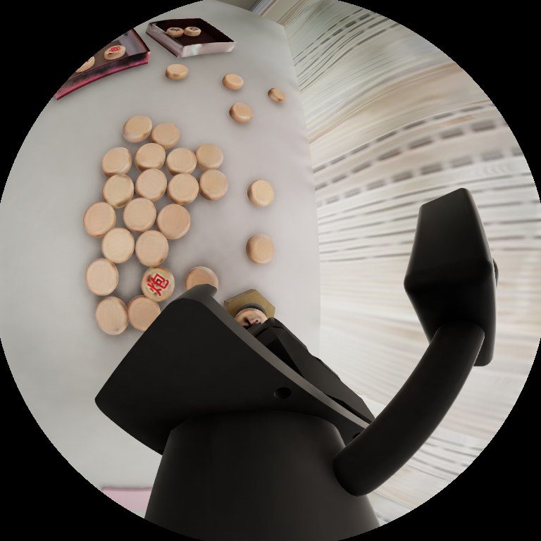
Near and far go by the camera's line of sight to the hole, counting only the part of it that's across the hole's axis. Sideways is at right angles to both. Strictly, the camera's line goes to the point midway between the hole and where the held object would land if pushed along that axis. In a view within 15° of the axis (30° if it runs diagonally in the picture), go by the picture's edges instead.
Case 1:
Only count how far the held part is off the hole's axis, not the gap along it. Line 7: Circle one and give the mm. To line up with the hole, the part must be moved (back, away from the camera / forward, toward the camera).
Back, away from the camera, 7 mm
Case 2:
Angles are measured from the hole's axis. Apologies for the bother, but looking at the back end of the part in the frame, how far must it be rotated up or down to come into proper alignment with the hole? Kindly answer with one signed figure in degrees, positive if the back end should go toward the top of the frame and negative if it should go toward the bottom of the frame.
+7°
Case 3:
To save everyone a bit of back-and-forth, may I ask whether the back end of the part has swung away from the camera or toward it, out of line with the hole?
Toward
